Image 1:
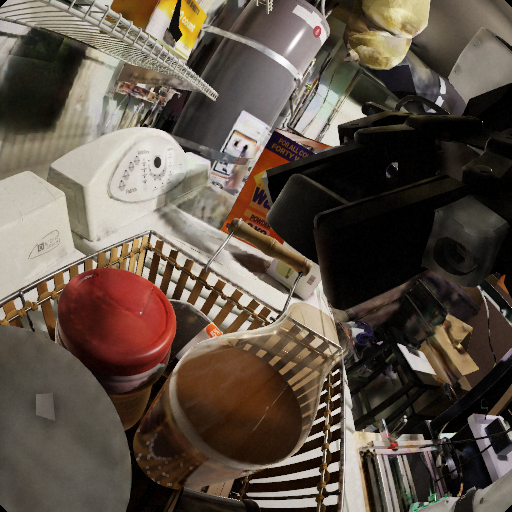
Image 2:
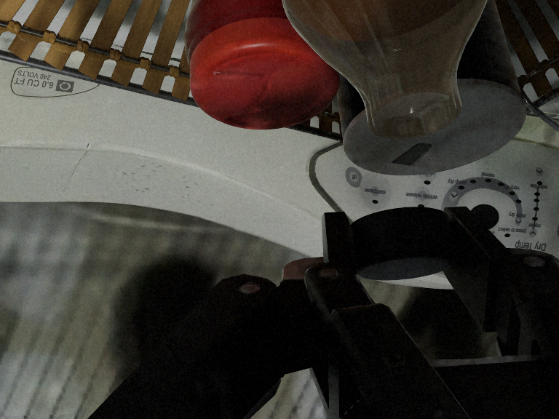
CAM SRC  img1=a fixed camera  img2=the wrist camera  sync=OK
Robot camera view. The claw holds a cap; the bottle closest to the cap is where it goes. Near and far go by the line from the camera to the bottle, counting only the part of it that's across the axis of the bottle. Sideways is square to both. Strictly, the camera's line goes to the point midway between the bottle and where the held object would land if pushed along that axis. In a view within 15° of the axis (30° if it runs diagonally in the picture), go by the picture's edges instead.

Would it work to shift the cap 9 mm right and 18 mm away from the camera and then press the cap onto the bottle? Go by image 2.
Not yet. That move goes the wrong way. Shift the cap 9 mm right and 18 mm towards the camera. Then guide it straight on.

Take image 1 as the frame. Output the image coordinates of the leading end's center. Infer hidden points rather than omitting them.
(314, 243)

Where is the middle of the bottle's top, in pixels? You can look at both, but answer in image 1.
(319, 328)

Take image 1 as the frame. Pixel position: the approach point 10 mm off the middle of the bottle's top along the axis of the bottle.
(337, 308)

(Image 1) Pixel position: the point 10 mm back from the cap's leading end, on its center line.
(334, 212)

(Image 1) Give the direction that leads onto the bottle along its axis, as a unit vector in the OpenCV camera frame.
[-0.47, 0.79, 0.39]

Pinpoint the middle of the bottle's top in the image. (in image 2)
(414, 116)

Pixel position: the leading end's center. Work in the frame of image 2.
(397, 224)

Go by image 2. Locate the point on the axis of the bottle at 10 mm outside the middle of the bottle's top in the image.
(419, 147)

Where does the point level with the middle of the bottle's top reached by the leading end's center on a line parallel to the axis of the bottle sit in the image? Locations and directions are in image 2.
(386, 150)

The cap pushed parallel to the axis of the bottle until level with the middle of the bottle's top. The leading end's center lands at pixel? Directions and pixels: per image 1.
(268, 309)

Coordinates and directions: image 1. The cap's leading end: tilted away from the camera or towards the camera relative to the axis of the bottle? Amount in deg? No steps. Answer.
away, 0.9°
